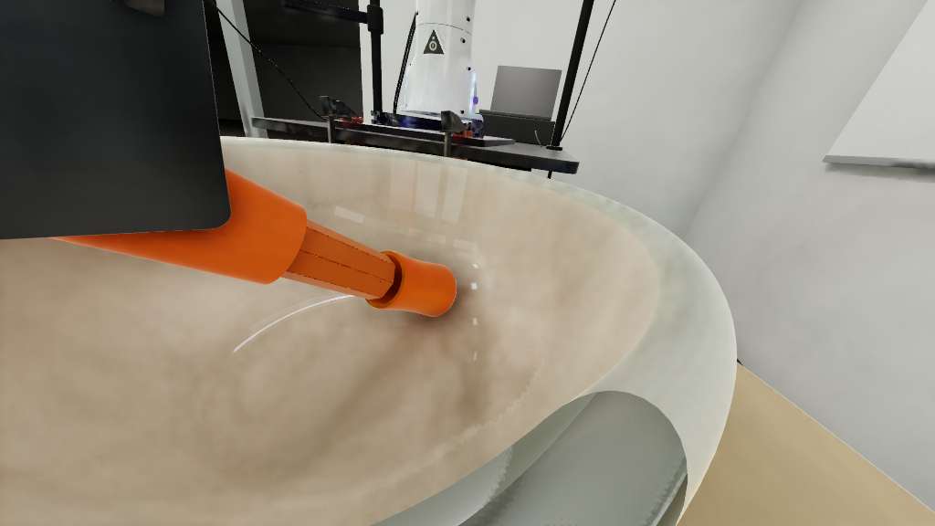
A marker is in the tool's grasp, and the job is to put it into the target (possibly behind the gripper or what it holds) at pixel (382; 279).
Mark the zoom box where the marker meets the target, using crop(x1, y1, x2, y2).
crop(130, 160, 420, 450)
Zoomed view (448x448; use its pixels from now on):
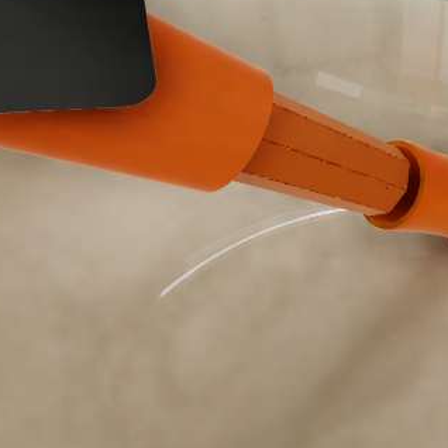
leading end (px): (383, 181)
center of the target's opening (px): (390, 183)
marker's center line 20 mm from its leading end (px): (280, 145)
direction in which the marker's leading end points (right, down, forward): [0.48, 0.31, 0.82]
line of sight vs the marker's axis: 50.2°
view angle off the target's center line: 46.5°
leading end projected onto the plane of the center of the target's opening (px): (390, 182)
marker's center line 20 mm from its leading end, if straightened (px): (279, 159)
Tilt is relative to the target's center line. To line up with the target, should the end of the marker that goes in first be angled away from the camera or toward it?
away
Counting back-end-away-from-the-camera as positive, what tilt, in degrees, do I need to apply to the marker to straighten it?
-2.4 degrees
